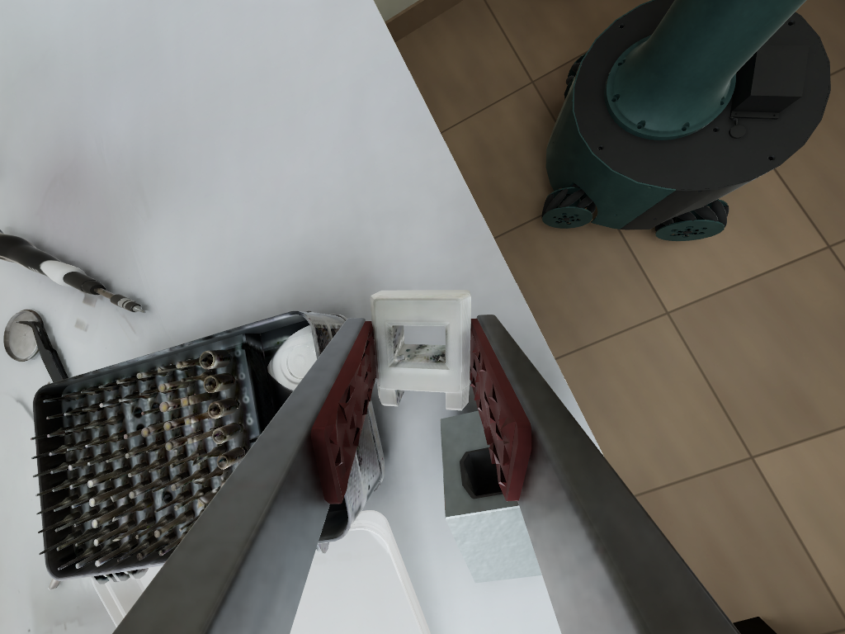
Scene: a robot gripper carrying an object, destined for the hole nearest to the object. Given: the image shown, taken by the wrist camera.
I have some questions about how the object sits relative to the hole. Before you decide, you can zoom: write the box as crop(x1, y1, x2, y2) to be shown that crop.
crop(260, 240, 620, 600)
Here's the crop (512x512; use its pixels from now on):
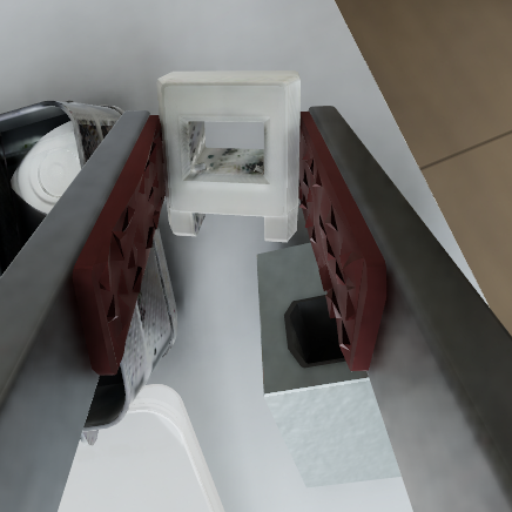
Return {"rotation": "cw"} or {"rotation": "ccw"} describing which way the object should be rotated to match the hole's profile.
{"rotation": "ccw"}
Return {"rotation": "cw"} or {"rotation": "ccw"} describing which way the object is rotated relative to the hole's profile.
{"rotation": "cw"}
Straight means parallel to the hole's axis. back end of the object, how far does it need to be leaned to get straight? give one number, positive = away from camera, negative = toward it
-8°
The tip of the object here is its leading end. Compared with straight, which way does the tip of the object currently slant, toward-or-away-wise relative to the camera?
Toward the camera
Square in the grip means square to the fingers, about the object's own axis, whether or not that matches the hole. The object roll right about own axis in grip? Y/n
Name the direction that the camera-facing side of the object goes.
no
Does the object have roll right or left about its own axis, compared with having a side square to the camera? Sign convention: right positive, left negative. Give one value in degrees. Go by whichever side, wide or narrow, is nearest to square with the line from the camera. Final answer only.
-9
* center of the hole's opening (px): (347, 322)
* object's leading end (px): (233, 228)
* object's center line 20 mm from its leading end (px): (230, 139)
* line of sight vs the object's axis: 58 degrees
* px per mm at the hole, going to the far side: 4.0
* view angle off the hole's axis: 34 degrees
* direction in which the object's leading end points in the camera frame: [0.03, 0.97, 0.25]
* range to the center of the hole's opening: 10.9 cm
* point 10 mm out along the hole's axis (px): (339, 295)
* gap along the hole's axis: 37.5 mm
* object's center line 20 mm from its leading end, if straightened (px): (202, 151)
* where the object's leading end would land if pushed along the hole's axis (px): (277, 337)
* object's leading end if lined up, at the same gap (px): (315, 207)
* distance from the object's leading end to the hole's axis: 18.0 mm
